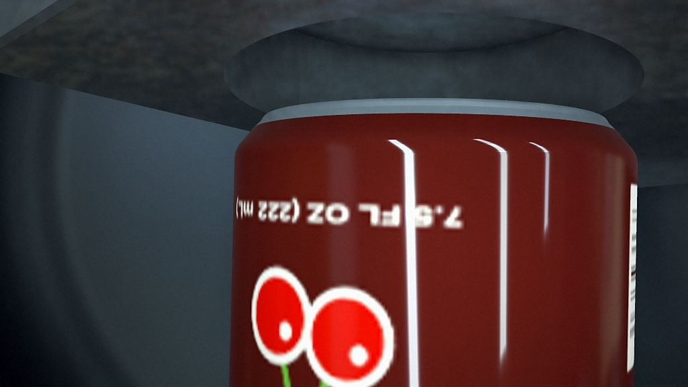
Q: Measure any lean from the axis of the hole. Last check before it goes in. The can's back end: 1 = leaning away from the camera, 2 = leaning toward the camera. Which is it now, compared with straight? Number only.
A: 1
